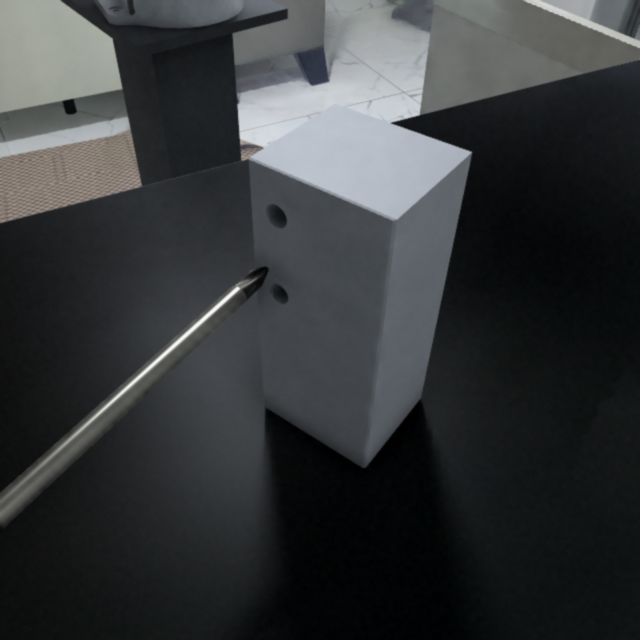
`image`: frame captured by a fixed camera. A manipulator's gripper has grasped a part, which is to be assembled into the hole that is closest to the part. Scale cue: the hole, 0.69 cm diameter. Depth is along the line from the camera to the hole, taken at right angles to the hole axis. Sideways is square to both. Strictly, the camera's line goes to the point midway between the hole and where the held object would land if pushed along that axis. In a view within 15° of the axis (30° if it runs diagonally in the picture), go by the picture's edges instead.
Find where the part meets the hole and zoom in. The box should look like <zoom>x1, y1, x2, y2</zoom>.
<zoom>190, 200, 320, 330</zoom>
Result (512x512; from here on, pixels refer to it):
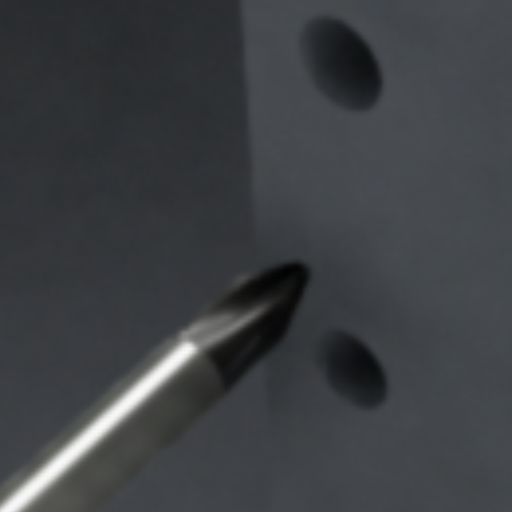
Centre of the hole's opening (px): [349, 368]
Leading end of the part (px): [304, 269]
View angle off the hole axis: 55°
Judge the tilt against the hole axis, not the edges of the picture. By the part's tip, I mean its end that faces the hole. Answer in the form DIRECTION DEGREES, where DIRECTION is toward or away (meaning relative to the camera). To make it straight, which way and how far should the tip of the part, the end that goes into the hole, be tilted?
toward 3
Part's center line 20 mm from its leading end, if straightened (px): [109, 425]
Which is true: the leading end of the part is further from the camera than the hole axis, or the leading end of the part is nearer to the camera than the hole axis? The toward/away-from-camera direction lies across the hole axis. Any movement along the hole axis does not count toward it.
Nearer
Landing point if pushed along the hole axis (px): [314, 261]
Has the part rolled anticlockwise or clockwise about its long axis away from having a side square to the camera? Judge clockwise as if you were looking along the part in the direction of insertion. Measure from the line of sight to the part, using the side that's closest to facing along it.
Anticlockwise
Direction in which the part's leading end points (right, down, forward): [0.54, -0.58, 0.61]
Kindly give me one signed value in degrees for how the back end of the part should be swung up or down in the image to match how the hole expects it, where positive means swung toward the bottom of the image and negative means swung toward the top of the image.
-3°
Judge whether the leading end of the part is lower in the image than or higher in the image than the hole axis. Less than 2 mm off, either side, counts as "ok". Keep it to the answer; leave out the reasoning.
Higher
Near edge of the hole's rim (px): [371, 351]
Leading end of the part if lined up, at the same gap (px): [340, 376]
